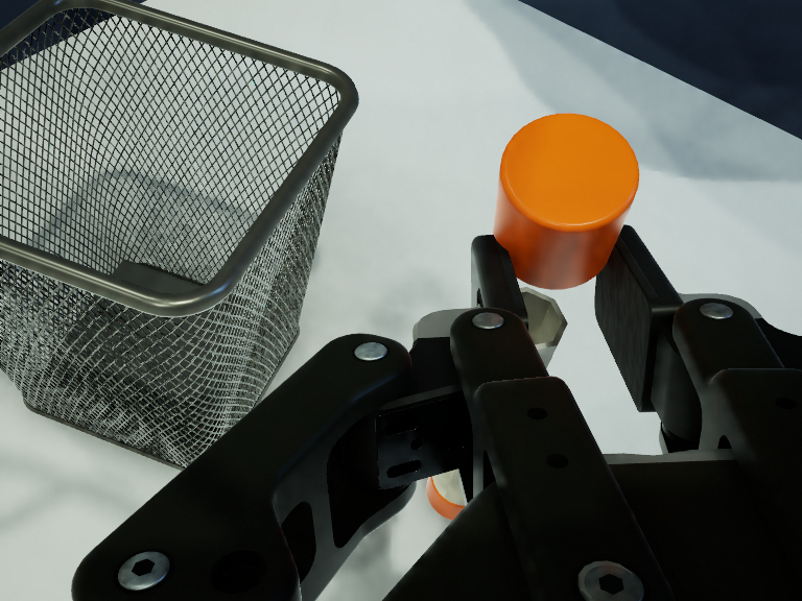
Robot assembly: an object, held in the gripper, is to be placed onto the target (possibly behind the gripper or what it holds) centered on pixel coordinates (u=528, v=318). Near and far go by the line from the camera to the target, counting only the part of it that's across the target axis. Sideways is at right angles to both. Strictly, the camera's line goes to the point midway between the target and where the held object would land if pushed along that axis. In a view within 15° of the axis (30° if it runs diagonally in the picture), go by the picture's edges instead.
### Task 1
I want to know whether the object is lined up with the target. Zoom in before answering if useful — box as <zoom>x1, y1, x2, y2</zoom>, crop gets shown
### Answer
<zoom>310, 50, 700, 440</zoom>
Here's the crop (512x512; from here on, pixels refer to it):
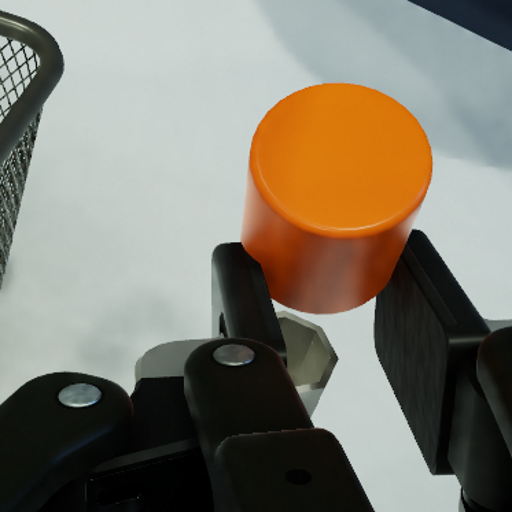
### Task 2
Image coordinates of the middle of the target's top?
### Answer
[286, 351]
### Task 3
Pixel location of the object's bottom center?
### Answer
[318, 246]
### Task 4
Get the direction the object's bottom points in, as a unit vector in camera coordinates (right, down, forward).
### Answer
[0.05, 0.39, 0.92]
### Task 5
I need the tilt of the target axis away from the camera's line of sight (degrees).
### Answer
40
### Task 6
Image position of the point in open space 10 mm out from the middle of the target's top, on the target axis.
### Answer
[300, 316]
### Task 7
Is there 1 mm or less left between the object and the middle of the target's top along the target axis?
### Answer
no
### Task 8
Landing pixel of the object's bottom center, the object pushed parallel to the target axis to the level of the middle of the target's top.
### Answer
[274, 362]
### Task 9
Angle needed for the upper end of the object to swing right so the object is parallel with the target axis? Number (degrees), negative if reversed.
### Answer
3
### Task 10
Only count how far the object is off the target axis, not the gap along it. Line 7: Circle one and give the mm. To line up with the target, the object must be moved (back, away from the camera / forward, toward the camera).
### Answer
Back, away from the camera, 3 mm
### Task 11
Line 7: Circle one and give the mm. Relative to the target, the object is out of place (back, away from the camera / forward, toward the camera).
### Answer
Forward, toward the camera, 3 mm
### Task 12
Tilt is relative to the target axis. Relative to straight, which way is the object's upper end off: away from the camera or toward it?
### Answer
Its upper end is off toward the camera.
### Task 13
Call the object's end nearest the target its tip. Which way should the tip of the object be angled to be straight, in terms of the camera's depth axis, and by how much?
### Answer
Toward the camera, 18°
